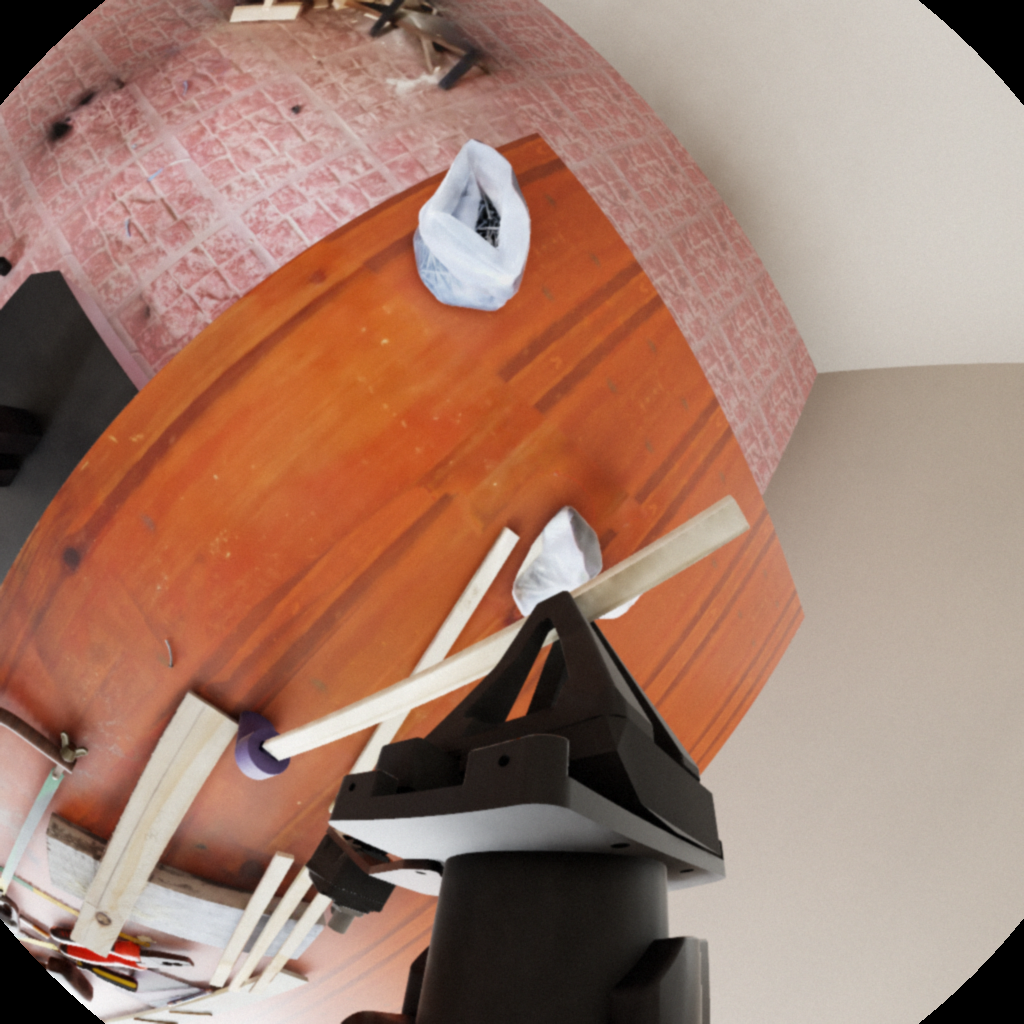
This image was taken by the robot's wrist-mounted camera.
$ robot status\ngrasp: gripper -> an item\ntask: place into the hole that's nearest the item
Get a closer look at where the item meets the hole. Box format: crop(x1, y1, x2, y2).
crop(220, 700, 320, 800)
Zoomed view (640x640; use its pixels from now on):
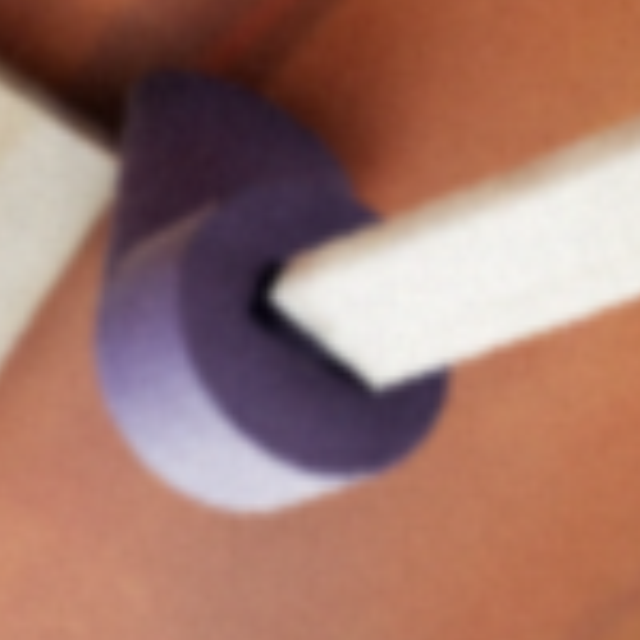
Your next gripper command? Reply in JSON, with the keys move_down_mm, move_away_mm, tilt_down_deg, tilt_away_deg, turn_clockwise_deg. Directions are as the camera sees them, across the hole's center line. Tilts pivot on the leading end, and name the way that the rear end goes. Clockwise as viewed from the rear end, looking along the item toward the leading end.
{"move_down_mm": -0.3, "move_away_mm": 0.4, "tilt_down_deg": -1, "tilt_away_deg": 0, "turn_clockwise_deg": -9}
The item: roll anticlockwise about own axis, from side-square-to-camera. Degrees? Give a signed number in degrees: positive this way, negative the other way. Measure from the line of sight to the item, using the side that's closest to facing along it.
30
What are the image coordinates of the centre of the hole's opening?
(319, 327)
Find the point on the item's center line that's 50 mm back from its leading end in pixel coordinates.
(568, 230)
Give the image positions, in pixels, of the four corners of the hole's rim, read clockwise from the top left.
(267, 256), (393, 338), (370, 397), (242, 315)
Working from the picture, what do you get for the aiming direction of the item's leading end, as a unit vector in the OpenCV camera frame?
[-0.79, 0.52, 0.31]
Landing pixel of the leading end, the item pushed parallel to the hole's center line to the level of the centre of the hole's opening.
(317, 330)
